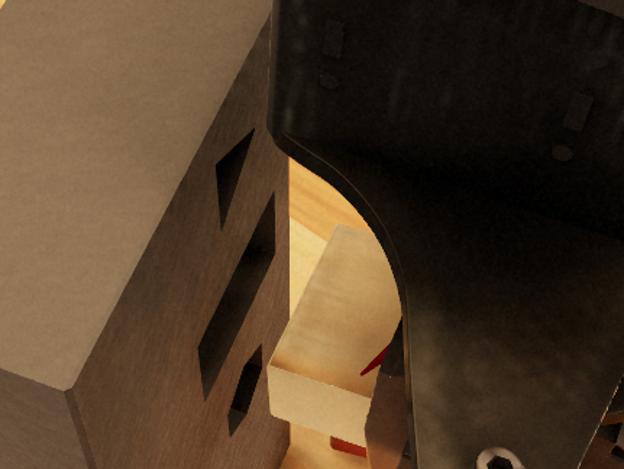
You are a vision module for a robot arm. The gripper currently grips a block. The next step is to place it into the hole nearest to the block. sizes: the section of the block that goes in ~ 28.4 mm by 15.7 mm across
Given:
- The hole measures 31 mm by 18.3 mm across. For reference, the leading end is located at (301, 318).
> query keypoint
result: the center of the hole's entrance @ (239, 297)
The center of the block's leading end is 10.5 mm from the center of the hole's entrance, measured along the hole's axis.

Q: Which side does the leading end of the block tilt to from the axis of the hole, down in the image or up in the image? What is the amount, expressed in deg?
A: down, 0.8°
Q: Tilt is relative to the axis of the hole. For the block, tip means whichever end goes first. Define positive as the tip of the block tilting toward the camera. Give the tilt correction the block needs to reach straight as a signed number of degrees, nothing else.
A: 3.7
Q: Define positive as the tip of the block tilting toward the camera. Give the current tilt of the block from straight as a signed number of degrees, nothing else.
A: -3.7
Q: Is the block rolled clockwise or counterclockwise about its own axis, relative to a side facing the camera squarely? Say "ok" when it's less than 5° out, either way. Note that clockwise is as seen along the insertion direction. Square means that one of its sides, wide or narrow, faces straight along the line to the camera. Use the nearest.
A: clockwise
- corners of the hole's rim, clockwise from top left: (274, 188), (275, 253), (204, 404), (197, 347)
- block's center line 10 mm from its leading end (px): (362, 337)
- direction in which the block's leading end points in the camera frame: [-0.88, -0.29, 0.38]
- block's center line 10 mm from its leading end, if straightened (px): (362, 338)
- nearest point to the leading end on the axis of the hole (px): (301, 317)
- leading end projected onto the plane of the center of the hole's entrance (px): (238, 297)
